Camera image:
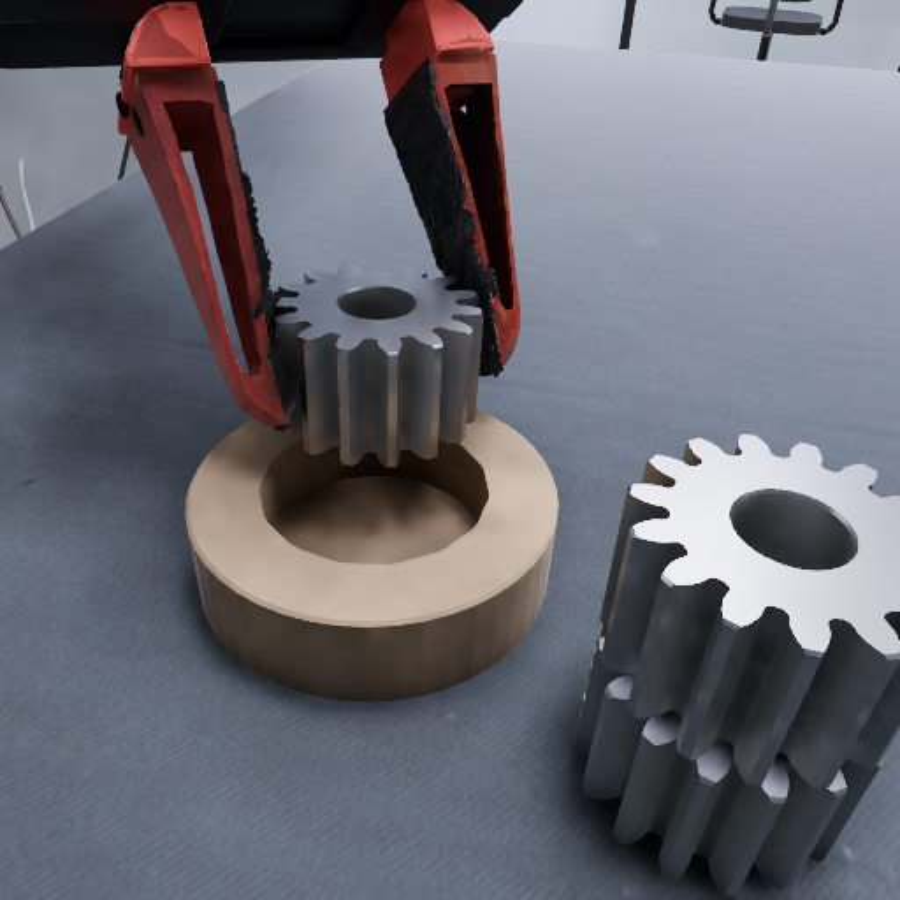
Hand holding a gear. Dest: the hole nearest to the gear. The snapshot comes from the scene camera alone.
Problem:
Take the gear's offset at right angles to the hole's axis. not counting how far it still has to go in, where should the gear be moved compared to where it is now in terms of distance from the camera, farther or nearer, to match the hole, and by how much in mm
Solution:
nearer, 20.8 mm
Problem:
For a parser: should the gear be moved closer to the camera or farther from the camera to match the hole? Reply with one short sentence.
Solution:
It should be moved closer to the camera.
